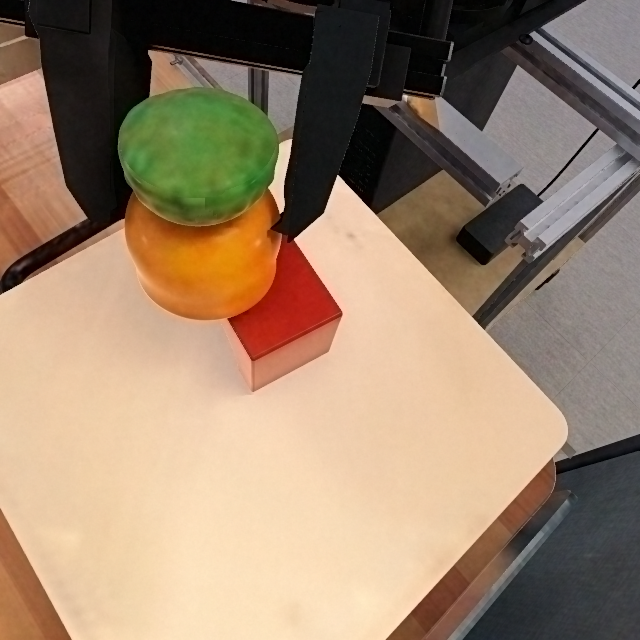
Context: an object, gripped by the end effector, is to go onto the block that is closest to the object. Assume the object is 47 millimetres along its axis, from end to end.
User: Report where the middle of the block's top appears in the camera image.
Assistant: (245, 250)
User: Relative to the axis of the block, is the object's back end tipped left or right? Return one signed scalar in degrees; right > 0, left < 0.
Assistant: +2
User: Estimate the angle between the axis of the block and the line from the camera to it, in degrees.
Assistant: 33 degrees
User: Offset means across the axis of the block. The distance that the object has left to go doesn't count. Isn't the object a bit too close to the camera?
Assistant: Yes
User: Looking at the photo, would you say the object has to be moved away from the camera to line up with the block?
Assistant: Yes
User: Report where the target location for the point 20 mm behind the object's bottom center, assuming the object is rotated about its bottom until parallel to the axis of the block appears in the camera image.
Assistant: (201, 218)
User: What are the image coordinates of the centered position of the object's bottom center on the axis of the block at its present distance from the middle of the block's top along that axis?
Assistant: (245, 243)
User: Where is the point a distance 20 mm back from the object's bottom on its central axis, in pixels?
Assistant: (203, 213)
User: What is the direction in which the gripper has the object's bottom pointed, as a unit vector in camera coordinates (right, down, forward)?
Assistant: [-0.14, 0.50, 0.86]
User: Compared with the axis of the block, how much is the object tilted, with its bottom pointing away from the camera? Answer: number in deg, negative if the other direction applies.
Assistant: -4
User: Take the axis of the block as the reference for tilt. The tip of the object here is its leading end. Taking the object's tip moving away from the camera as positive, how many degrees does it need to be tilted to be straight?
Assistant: 4°
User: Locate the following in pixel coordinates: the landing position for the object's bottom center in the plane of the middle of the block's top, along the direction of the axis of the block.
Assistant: (208, 269)
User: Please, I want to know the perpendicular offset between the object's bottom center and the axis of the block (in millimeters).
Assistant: 11.9 mm
